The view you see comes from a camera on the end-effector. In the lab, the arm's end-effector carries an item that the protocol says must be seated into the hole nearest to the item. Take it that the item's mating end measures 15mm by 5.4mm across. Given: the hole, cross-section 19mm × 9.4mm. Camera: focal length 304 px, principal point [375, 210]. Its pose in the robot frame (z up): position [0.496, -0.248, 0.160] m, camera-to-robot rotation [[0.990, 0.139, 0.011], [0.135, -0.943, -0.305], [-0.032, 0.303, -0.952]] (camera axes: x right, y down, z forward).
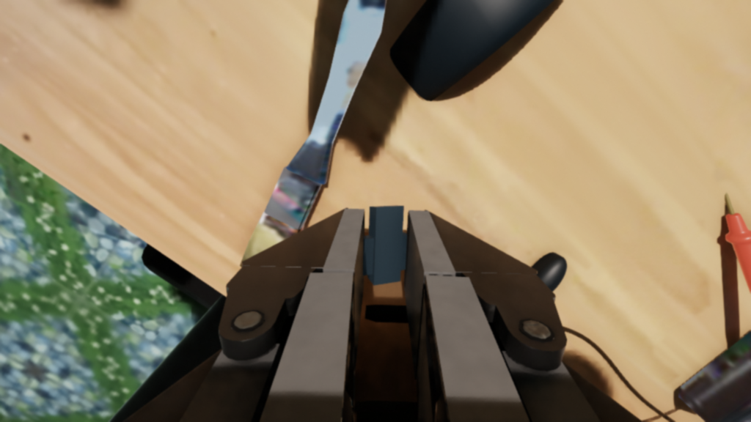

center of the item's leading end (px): [383, 280]
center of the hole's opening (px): [393, 313]
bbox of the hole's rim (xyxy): [364, 304, 423, 323]
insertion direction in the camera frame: [-0.01, 0.95, 0.30]
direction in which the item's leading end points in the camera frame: [-0.02, 0.98, 0.18]
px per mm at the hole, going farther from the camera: 1.9
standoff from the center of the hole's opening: 13.6 mm
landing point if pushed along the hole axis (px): [382, 316]
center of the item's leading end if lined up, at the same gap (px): [395, 277]

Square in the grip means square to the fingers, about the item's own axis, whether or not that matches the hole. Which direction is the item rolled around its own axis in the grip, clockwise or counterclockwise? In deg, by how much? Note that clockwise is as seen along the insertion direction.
counterclockwise, 24°

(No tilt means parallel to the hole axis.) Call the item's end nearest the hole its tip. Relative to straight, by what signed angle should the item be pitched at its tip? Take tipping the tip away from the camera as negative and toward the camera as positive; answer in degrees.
-7°

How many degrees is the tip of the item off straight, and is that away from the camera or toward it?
7°, toward the camera

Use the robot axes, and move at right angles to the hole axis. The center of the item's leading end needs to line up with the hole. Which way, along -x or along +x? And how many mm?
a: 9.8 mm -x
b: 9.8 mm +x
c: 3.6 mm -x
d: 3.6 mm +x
d

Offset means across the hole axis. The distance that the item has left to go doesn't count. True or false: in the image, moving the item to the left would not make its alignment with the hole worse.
False

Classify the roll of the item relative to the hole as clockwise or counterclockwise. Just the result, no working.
counterclockwise

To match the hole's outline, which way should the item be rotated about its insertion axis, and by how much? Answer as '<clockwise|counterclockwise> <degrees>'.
clockwise 25

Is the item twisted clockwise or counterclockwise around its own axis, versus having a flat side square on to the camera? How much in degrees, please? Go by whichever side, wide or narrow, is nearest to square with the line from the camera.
counterclockwise, 26°

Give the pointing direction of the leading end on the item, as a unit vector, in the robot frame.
[0.11, -0.99, 0.13]

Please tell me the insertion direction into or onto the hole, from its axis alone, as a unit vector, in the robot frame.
[0.12, -0.99, 0.00]

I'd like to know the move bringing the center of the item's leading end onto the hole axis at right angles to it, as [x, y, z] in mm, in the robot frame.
[3.6, 0.4, -1.8]
